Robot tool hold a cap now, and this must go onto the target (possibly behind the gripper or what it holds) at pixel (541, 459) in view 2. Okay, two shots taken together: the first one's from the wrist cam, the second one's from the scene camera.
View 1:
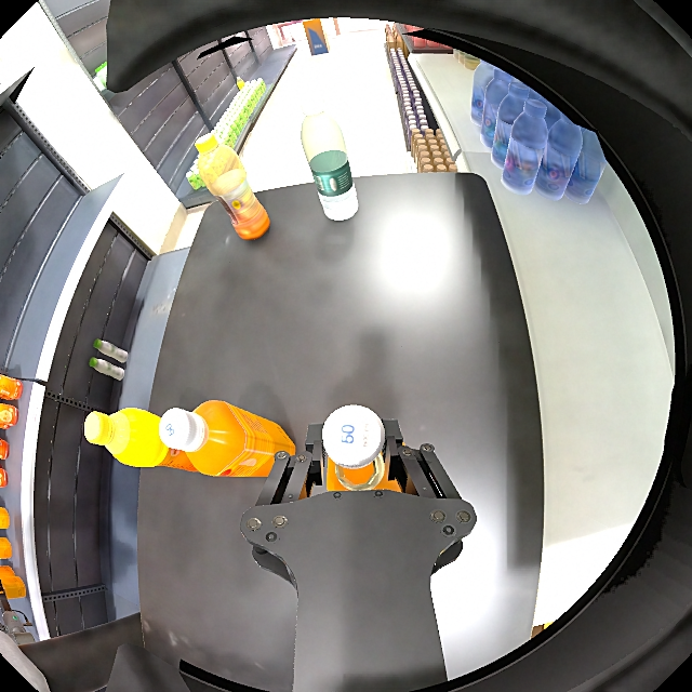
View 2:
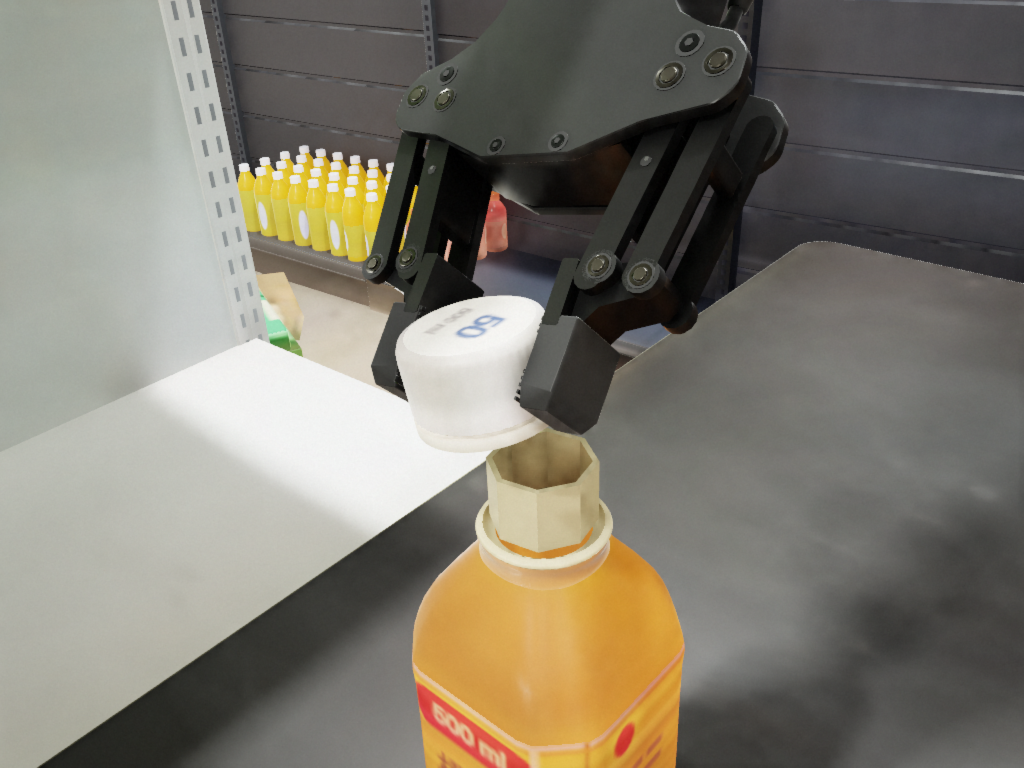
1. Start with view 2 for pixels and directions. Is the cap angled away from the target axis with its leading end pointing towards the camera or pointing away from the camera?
Towards
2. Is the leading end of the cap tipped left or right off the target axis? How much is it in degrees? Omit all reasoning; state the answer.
Right, 10 deg
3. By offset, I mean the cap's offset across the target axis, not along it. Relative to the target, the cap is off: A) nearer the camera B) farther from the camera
A
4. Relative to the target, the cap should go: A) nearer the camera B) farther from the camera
B
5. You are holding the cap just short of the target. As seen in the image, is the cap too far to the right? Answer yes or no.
No
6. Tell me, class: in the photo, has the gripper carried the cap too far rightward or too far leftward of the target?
It has carried it too far leftward.
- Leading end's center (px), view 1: (353, 440)
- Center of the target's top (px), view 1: (355, 467)
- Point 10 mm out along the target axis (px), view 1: (353, 467)
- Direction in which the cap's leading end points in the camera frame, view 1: [0.01, 0.44, 0.90]
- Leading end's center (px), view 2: (491, 411)
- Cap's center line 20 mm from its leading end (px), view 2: (470, 327)
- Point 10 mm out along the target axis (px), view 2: (540, 423)
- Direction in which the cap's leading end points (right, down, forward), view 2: [0.21, 0.87, 0.45]
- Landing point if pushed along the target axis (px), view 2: (496, 489)
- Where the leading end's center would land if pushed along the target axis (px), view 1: (358, 443)
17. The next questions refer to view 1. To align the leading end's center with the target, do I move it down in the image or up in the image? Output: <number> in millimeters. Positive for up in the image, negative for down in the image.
-15.3
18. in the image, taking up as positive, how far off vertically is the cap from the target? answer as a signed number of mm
+15.3 mm
